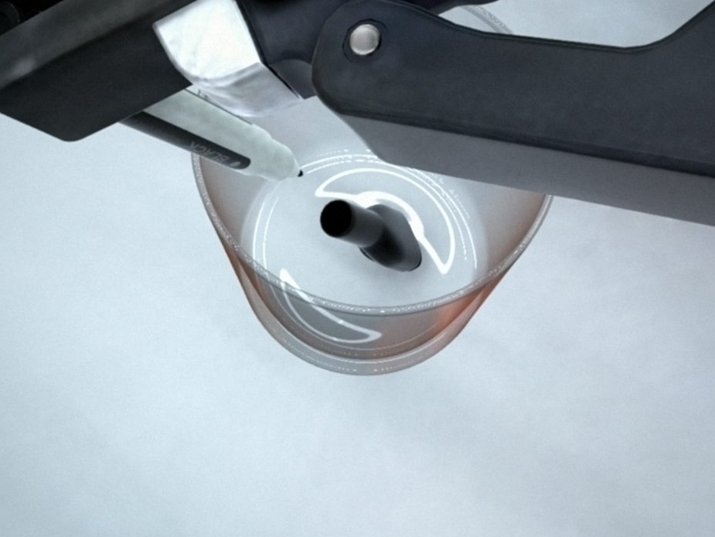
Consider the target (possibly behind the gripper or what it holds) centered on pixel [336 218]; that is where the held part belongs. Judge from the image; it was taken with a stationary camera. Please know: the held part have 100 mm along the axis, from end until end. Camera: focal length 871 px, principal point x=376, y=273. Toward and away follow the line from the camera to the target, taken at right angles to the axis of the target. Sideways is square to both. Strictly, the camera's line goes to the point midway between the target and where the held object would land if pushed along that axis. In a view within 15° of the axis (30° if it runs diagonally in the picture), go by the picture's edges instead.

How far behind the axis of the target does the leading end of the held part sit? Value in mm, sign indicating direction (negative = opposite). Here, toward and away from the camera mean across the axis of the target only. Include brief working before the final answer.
Leading end at x=303, y=175, target at x=336, y=218
Gap along the axis ≈ 17.4 mm
Pushed straight in, it lands at x=335, y=188
Its miss has a component of 11.8 px away from the viewer
Scale that way ≈ 3.35 px/mm
Offset = 11.8 / 3.35 = 3.5 mm
Answer: +3.5
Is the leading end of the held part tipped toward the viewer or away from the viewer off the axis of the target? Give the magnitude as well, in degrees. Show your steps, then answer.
If it were straight, the held part would be seen about 31° from end-on
It's seen about 28° from end-on
Its rear end leans 31 - 28 = 3° toward the viewer, so its leading end points away from the viewer
Answer: Away, 3°
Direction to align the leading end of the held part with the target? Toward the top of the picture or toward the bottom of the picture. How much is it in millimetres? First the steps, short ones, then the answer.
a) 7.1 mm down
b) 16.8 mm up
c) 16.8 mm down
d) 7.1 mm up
Leading end at x=303, y=175, target at x=336, y=218
Gap along the axis ≈ 17.4 mm
Pushed straight in, it lands at x=335, y=188
Its miss has a component of 27.2 px toward the top of the picture
Scale that way ≈ 3.82 px/mm
Offset = 27.2 / 3.82 = 7.1 mm
Answer: a
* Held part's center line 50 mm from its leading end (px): x=192, y=123
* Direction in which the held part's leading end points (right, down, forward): [0.35, 0.09, 0.93]
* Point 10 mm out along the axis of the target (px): x=318, y=211
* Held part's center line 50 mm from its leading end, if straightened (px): x=178, y=122
